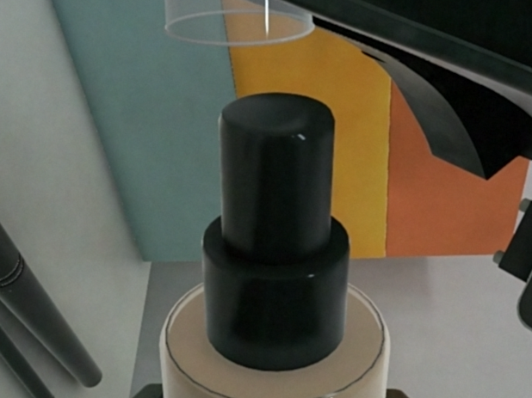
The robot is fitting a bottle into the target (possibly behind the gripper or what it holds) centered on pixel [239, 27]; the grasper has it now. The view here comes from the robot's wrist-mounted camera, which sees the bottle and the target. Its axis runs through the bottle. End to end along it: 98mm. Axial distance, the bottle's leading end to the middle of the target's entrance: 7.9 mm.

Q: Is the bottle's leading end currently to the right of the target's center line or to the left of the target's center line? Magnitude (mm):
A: 5.1 mm right

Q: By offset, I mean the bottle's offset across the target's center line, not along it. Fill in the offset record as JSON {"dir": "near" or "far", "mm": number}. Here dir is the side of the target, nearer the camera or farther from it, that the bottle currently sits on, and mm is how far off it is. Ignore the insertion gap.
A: {"dir": "near", "mm": 15.6}

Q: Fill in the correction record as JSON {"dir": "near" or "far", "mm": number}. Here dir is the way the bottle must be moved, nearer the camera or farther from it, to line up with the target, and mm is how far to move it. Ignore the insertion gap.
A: {"dir": "far", "mm": 15.6}

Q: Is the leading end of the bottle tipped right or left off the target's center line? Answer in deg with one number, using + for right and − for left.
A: +1.0

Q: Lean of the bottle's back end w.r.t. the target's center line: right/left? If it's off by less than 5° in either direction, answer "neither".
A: neither

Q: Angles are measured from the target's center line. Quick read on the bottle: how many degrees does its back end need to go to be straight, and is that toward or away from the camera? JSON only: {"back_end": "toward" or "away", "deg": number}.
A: {"back_end": "toward", "deg": 4.6}

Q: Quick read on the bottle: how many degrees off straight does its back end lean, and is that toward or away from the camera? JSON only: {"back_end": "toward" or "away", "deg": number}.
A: {"back_end": "away", "deg": 4.6}

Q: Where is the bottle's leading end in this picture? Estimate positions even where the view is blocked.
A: (277, 110)

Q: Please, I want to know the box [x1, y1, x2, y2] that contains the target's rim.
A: [167, 13, 311, 44]

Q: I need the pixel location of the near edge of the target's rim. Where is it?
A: (238, 45)

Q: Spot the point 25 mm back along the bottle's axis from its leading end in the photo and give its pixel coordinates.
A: (276, 260)

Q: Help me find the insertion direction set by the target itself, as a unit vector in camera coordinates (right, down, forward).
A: [0.00, -0.90, -0.43]

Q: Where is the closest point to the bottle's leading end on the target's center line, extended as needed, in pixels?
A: (241, 78)

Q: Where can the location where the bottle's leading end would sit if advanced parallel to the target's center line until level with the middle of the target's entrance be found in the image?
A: (276, 53)
